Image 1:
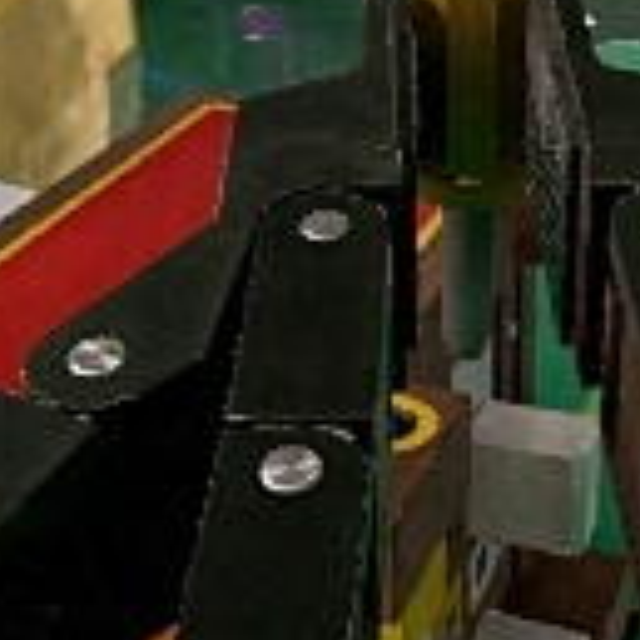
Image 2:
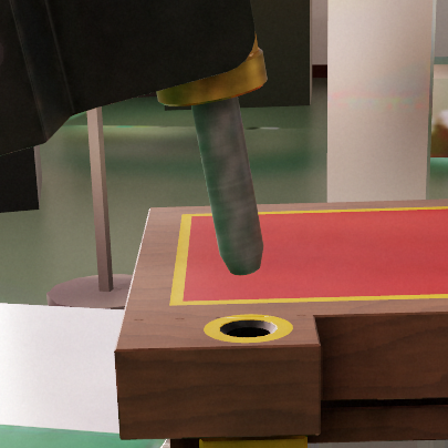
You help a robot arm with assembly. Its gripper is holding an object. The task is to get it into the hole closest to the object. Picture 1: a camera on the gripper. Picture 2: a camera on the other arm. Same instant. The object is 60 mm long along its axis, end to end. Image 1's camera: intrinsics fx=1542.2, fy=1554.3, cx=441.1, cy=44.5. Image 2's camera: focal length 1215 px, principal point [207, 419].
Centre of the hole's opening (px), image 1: [385, 422]
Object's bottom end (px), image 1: [466, 351]
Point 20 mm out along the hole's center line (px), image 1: [383, 273]
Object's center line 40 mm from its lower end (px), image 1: [469, 48]
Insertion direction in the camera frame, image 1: [0.00, 0.95, 0.30]
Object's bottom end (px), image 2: [245, 270]
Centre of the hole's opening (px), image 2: [248, 328]
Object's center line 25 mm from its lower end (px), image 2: [211, 83]
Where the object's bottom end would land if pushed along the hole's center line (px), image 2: [247, 352]
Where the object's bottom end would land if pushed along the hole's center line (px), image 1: [466, 438]
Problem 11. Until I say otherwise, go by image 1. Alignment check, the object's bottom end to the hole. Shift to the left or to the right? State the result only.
Left
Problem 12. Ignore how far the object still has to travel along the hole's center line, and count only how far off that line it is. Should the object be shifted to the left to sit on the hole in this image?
Yes
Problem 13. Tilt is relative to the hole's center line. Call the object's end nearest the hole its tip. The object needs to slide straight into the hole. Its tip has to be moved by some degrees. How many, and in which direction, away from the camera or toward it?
9 degrees, toward the camera.
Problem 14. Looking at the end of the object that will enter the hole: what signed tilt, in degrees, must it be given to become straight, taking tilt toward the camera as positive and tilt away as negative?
9°
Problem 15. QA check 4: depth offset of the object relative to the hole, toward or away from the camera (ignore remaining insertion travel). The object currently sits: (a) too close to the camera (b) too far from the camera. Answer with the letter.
a
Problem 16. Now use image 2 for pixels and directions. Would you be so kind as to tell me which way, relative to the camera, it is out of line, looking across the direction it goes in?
Toward the camera
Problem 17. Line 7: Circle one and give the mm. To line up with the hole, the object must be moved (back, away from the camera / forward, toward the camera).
Back, away from the camera, 10.5 mm
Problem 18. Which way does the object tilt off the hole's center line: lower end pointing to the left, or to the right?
Right
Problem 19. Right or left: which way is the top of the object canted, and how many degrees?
Left, 9 degrees
